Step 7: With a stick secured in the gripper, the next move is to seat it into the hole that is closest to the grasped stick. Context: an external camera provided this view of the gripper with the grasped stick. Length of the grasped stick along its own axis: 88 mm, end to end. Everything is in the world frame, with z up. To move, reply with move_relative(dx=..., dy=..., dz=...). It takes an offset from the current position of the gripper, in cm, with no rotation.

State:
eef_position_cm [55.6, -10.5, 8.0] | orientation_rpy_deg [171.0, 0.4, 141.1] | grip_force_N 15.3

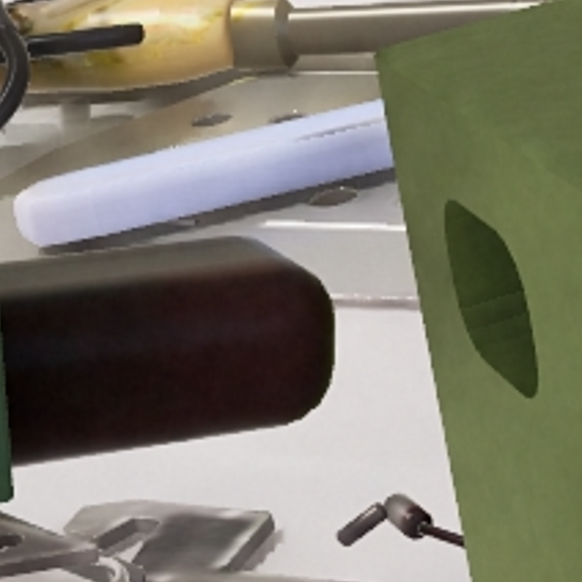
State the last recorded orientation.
[171.0, 0.4, 141.1]
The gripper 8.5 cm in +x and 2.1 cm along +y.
move_relative(dx=8.5, dy=2.1, dz=0.0)
